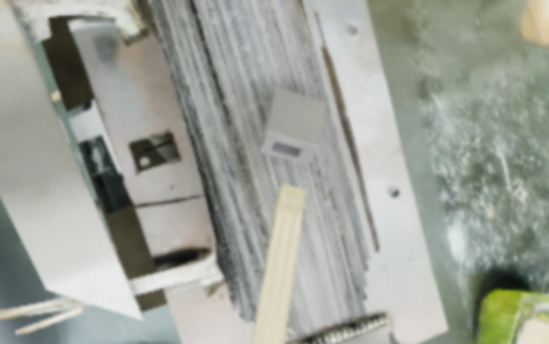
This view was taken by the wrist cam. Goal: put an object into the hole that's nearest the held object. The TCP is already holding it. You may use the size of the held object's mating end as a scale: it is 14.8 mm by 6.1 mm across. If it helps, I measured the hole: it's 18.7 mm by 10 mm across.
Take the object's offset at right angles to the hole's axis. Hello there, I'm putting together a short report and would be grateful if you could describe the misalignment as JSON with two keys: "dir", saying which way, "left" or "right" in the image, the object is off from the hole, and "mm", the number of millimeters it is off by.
{"dir": "right", "mm": 7.4}
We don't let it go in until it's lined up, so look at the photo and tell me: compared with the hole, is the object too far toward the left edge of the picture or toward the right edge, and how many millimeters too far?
Toward the right edge, 7.4 mm
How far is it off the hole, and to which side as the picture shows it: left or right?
7.4 mm to the right
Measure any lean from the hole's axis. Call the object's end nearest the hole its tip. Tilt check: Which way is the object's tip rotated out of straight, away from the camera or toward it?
The tip is rotated 12.0° away from the camera.
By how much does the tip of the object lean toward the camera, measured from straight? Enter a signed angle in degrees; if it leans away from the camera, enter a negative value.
-12.0°
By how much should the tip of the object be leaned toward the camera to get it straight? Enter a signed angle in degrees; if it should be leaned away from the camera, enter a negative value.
12.0°
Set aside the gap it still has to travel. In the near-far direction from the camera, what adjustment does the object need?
Move it farther from the camera.
